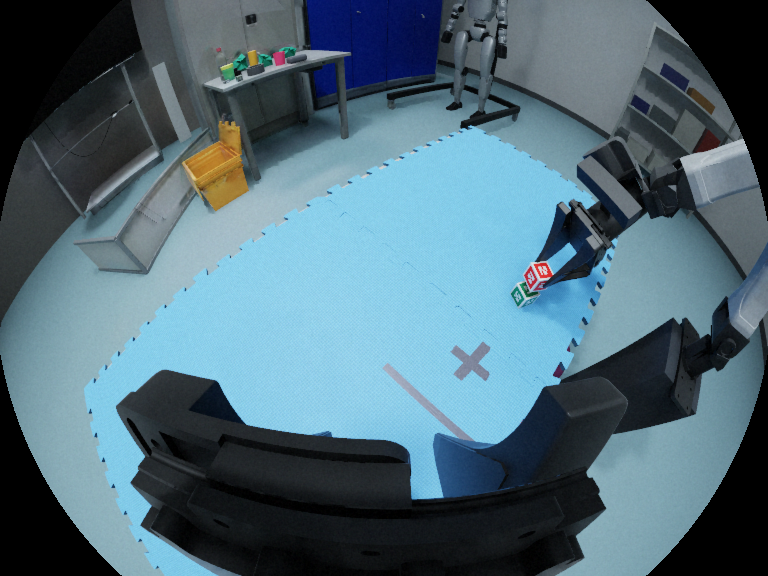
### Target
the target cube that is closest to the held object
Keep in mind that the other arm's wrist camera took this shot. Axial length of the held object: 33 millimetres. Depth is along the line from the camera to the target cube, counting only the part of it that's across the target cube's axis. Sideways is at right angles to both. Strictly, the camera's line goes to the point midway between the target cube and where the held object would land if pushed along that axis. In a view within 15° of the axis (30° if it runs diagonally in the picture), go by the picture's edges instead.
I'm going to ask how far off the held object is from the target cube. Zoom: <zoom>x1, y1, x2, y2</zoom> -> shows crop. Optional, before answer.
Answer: <zoom>480, 240, 580, 340</zoom>
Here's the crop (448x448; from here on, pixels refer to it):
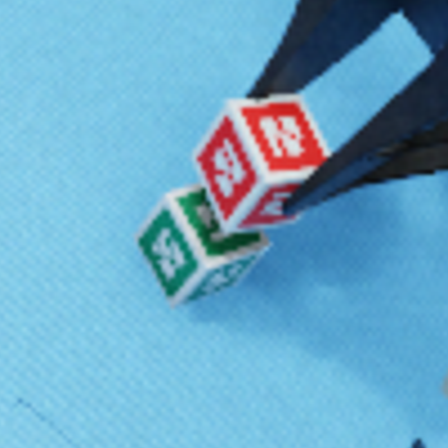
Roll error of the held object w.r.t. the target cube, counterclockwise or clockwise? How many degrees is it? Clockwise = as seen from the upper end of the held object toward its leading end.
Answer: clockwise, 9°
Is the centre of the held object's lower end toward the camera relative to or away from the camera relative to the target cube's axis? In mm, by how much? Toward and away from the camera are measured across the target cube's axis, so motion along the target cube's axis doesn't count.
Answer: Hard to tell from this view: somewhere between 0.0 mm and 10.0 mm away. A closer look or another angle would help.
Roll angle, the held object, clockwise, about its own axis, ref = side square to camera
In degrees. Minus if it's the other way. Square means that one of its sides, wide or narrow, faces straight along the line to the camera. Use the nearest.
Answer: 33
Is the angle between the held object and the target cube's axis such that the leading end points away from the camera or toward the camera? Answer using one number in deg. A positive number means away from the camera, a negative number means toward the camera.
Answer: 0
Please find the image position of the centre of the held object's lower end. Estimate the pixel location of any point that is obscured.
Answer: (243, 189)
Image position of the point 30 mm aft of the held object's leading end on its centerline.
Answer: (280, 140)
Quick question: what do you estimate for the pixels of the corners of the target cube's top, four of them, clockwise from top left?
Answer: (164, 192), (229, 171), (272, 245), (207, 269)
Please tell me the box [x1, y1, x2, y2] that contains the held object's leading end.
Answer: [189, 146, 295, 234]
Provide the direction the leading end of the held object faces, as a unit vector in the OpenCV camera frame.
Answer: [0.00, 0.52, 0.85]
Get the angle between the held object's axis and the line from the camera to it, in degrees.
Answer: 45°
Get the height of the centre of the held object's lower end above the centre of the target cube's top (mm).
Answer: 17.8 mm
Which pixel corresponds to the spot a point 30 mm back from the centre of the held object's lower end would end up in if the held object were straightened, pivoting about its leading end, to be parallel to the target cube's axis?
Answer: (281, 141)
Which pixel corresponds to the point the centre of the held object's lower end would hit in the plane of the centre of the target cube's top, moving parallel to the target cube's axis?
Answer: (221, 215)
